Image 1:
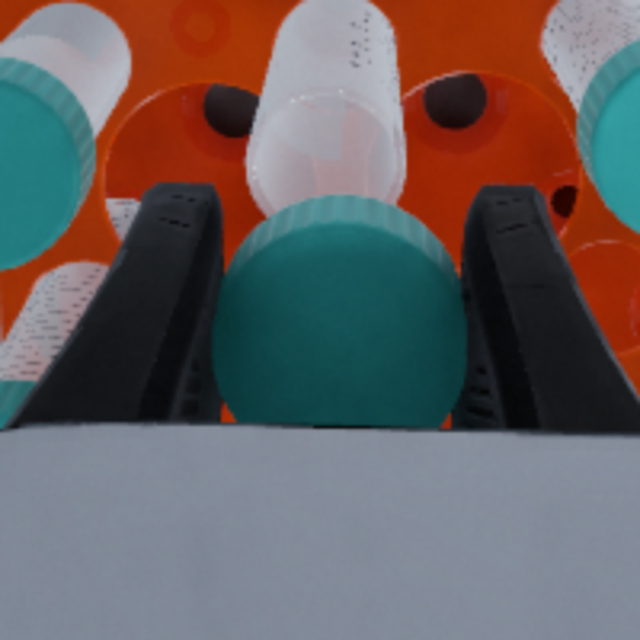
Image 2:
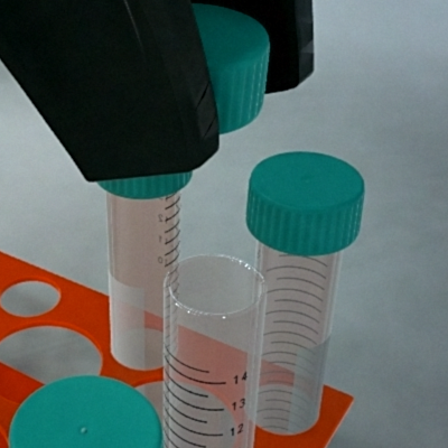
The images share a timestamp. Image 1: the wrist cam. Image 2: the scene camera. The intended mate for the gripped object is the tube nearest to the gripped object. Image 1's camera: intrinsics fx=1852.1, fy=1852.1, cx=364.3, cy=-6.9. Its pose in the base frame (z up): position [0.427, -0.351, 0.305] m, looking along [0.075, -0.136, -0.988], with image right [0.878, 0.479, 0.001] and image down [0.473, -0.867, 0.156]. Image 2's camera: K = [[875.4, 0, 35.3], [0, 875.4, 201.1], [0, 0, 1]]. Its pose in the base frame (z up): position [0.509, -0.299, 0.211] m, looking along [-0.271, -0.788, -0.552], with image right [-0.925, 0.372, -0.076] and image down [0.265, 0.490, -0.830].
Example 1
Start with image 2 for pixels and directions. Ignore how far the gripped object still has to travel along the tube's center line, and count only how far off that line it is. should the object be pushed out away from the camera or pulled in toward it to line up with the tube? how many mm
pulled in toward the camera, 0.7 mm

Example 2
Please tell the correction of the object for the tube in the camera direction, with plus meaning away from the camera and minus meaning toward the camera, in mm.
-0.7 mm

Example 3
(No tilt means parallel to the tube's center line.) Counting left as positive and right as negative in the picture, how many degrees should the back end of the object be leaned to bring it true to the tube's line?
3.0°

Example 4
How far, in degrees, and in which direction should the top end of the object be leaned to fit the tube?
3.0° to the left

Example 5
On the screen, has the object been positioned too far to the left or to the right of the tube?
It has been positioned too far to the left.

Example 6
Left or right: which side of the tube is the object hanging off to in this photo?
left

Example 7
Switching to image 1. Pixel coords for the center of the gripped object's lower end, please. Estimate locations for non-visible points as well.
[341, 315]

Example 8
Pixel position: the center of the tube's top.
[326, 164]

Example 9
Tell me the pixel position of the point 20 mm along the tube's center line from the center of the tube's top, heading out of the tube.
[321, 217]

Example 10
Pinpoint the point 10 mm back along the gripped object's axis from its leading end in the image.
[340, 349]

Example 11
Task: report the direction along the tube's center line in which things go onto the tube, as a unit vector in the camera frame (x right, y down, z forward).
[0.00, -0.16, 0.99]

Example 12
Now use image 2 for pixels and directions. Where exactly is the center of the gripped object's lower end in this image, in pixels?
[186, 99]

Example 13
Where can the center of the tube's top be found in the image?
[215, 284]

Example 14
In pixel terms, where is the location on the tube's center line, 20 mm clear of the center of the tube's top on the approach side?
[219, 181]

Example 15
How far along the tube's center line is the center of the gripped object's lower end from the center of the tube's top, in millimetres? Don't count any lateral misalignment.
33.5 mm

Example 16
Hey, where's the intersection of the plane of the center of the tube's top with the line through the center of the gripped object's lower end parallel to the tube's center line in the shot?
[182, 280]

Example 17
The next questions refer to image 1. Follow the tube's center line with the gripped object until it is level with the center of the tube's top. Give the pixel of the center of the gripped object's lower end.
[345, 210]

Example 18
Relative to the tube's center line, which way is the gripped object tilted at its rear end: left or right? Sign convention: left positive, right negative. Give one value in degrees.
0.0

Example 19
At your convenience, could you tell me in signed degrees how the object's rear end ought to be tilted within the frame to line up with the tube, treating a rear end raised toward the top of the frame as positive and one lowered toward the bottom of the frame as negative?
-3.4°
